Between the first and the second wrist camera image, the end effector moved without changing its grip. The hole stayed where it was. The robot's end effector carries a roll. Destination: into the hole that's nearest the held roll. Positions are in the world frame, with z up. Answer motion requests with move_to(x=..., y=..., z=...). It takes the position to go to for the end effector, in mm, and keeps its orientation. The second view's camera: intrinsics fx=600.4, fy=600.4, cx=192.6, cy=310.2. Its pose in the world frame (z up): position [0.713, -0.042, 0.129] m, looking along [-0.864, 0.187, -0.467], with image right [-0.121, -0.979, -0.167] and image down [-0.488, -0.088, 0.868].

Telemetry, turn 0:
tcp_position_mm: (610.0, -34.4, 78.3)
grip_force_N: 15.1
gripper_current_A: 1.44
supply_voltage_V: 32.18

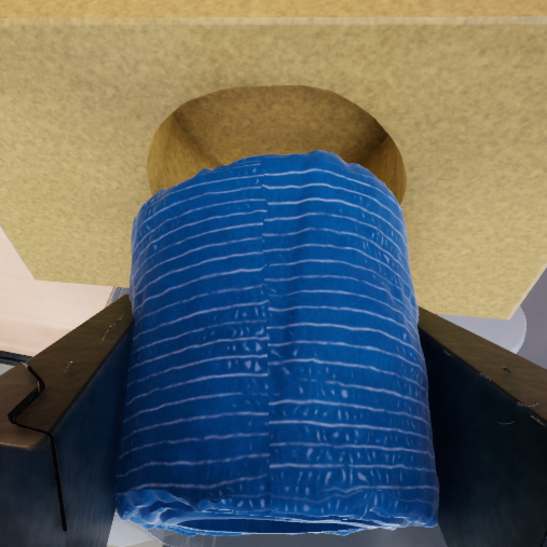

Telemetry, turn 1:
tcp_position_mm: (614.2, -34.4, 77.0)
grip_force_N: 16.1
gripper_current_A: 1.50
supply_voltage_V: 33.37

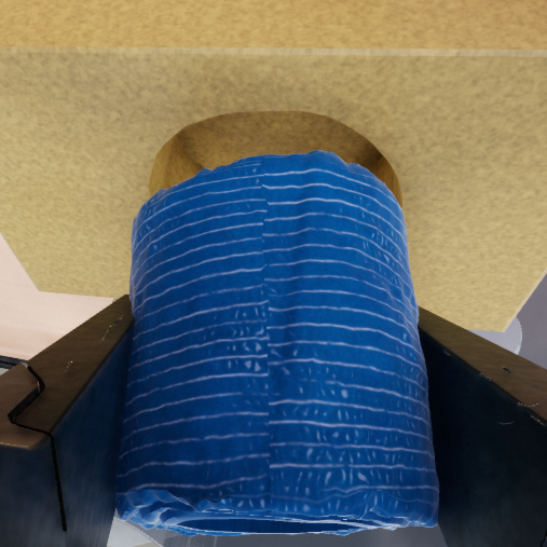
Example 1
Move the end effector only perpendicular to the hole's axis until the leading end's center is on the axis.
move_to(x=608.1, y=-34.3, z=77.0)
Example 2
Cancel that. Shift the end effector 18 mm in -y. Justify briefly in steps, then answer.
Now at (614.2, -34.4, 77.0)
Move by (0.0, -18.0, 0.0)
x: 614.2 + 0.0 = 614.2
y: -34.4 - 18.0 = -52.4
z: 77.0 + 0.0 = 77.0
So: move_to(x=614.2, y=-52.4, z=77.0)
